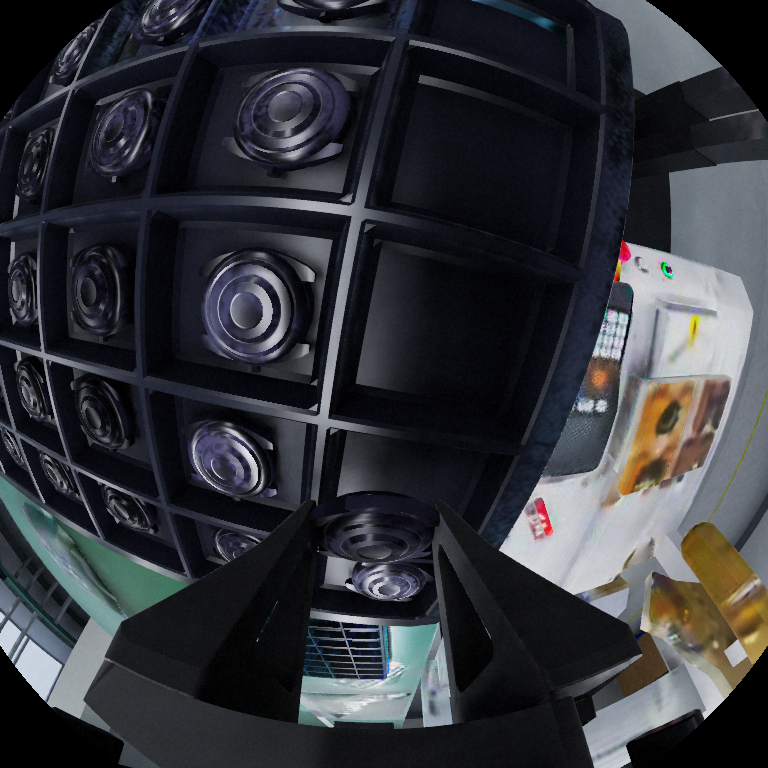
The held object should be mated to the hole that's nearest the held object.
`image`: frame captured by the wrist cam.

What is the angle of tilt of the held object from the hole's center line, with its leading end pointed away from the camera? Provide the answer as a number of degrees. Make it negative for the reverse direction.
-15
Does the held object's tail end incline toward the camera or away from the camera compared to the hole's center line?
Away
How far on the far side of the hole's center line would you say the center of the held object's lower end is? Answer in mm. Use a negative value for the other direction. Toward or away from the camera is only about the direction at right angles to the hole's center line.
-4.7
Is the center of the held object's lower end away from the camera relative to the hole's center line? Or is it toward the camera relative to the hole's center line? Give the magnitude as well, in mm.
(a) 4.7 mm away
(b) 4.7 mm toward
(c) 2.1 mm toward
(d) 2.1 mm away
b
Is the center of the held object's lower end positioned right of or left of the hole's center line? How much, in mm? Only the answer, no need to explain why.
12.5 mm left
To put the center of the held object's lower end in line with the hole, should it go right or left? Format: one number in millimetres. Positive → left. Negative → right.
-12.5
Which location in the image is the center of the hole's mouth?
(409, 509)
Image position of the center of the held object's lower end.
(375, 519)
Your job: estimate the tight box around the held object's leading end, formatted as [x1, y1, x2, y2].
[318, 487, 431, 543]
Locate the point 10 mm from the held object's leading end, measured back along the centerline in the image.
(374, 545)
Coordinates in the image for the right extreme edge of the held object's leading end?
(432, 517)
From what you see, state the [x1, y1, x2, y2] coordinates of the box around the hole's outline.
[314, 427, 519, 560]
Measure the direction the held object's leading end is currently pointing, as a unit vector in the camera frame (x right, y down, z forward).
[-0.01, -0.59, 0.80]
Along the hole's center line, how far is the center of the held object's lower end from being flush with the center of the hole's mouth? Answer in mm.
9.4 mm
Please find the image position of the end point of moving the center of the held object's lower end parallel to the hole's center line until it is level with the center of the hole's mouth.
(375, 501)
